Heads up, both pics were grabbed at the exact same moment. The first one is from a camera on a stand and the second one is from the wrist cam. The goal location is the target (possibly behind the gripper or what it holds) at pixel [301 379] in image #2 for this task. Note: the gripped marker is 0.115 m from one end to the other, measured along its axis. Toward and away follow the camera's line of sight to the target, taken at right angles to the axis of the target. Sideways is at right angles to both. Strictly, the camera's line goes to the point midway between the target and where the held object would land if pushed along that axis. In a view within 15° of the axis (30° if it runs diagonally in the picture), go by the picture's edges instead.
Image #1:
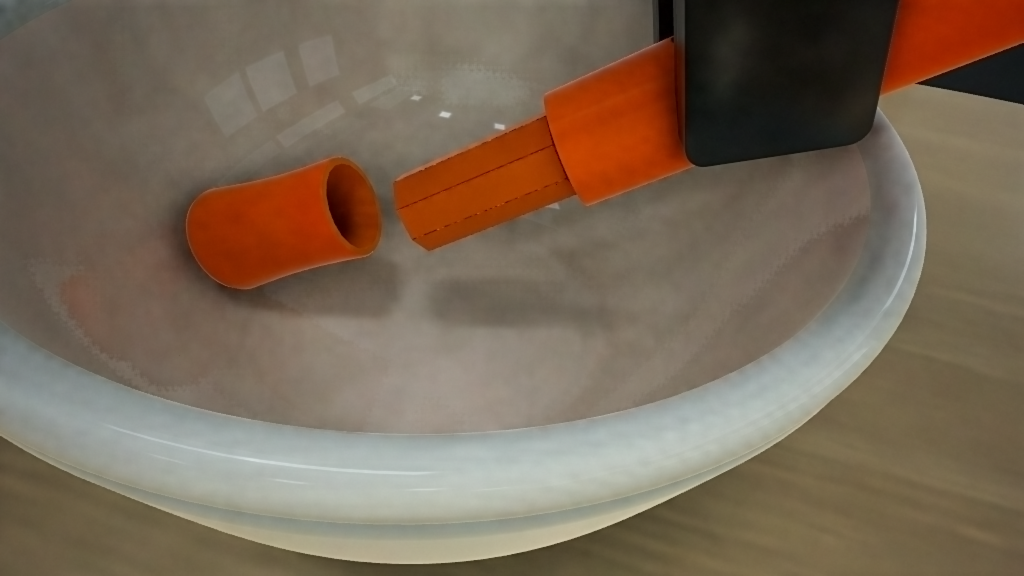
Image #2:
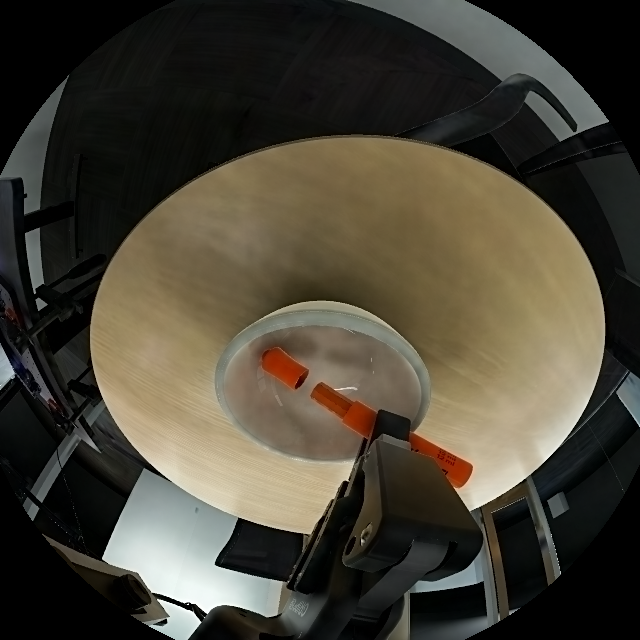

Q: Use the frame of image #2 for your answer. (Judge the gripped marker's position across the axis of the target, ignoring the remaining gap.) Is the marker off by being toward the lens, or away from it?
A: Away from the lens, 3.8 mm.
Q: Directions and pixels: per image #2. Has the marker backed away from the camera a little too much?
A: Yes
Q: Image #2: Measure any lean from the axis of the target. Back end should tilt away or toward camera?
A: away
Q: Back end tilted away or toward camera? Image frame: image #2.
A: toward
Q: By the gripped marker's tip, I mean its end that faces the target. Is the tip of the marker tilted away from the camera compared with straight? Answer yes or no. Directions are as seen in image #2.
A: yes
